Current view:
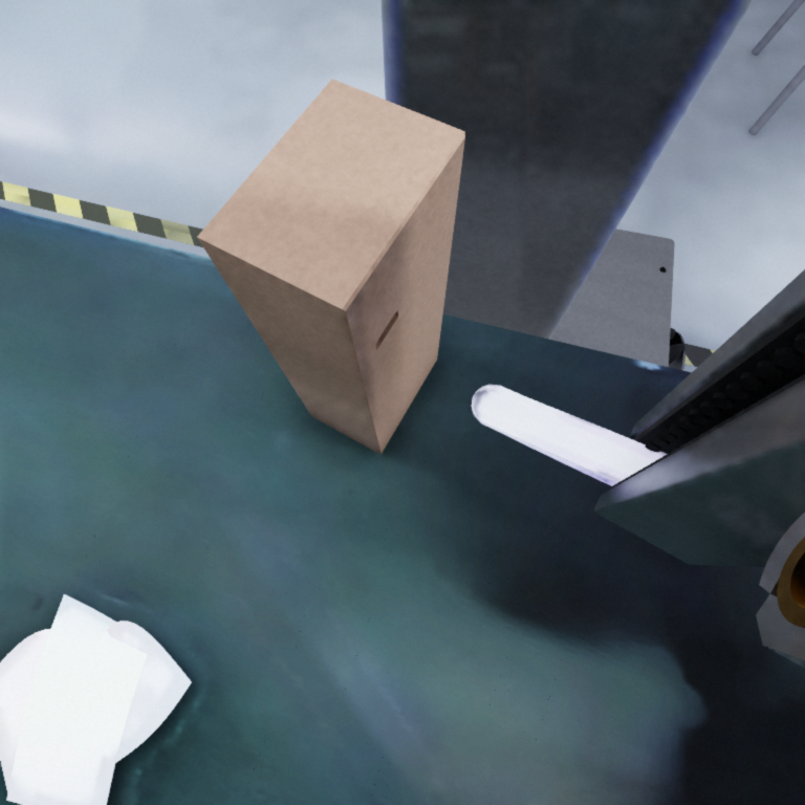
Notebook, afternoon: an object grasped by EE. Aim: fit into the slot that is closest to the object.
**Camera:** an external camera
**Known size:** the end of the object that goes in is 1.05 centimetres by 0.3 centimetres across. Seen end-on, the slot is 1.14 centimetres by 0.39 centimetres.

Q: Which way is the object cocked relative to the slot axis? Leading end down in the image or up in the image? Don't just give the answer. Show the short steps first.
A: Leading end at (474, 396)
30 mm back along its center line: (592, 449)
If it were straight, that would be at (587, 454)
The difference has a component of 7.0 px up in the image
At about 4.31 px/mm, that's 7.0 / 4.31 = 1.6 mm
Its back end leans asin(1.6 / 30) = 3° that way, so its leading end points down in the image
Final answer: Down
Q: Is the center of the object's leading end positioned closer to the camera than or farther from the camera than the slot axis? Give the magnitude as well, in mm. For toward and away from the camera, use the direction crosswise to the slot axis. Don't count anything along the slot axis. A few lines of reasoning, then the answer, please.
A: Leading end at (474, 396), slot at (387, 329)
Gap along the axis ≈ 27.5 mm
Pushed straight in, it lands at (378, 348)
Its miss has a component of 0.5 px farther from the camera
Scale that way ≈ 1.06 px/mm
Offset = 0.5 / 1.06 = 0.5 mm
Final answer: 0.5 mm farther
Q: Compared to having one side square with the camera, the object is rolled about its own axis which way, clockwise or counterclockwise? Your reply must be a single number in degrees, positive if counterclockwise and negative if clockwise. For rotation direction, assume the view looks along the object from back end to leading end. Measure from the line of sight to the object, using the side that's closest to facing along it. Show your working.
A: Across its leading end, its midline runs from (467, 409) to (480, 384)
Square to the camera, that would run from (467, 410) to (480, 382)
So it's rolled about 21° clockwise
Final answer: -21
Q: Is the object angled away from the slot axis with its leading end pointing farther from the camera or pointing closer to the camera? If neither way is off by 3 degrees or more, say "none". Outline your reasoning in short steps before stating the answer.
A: Leading end at (474, 396)
30 mm back along its center line: (592, 449)
If it were straight, that would be at (587, 454)
The difference has a component of 4.2 px closer to the camera
At about 0.93 px/mm, that's 4.2 / 0.93 = 4.5 mm
Its back end leans asin(4.5 / 30) = 9° that way, so its leading end points farther from the camera
Final answer: Farther
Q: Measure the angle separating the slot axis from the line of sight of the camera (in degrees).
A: 74
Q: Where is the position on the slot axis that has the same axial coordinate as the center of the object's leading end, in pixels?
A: (483, 377)
